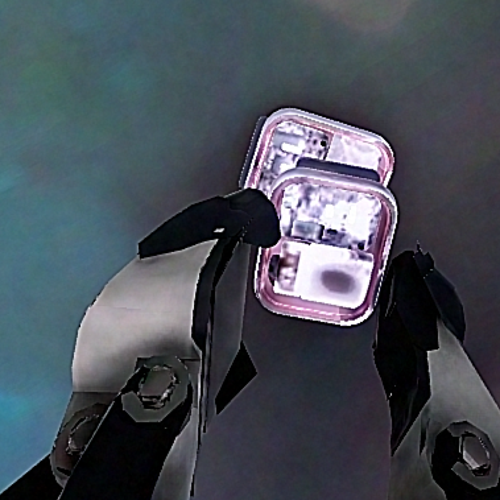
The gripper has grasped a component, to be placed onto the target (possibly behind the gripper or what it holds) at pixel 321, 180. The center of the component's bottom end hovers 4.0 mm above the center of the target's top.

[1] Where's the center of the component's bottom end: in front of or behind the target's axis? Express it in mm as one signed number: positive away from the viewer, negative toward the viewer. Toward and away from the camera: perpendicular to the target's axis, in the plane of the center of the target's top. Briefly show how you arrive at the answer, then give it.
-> Leading end at (324, 234), target at (321, 180)
Gap along the axis ≈ 4.0 mm
Pushed straight on, it lands at (322, 228)
Its miss has a component of 45.9 px away from the viewer
Scale that way ≈ 2.82 px/mm
Offset = 45.9 / 2.82 = 16.3 mm
Answer: 16.3
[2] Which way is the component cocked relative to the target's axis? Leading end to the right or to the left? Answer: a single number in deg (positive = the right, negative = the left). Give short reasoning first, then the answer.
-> Leading end at (324, 234)
10 mm back along its center line: (323, 250)
If it were straight, that would be at (328, 249)
The difference has a component of 4.6 px to the left
At about 3.38 px/mm, that's 4.6 / 3.38 = 1.4 mm
Its tail end leans asin(1.4 / 10) = 8° that way, so its leading end points to the right
Answer: 8
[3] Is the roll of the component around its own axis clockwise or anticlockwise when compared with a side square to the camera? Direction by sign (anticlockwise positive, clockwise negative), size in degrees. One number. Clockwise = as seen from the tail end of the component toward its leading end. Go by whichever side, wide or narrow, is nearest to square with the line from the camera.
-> -10
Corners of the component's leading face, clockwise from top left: (286, 151), (391, 171), (358, 309), (261, 291)
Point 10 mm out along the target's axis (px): (325, 191)
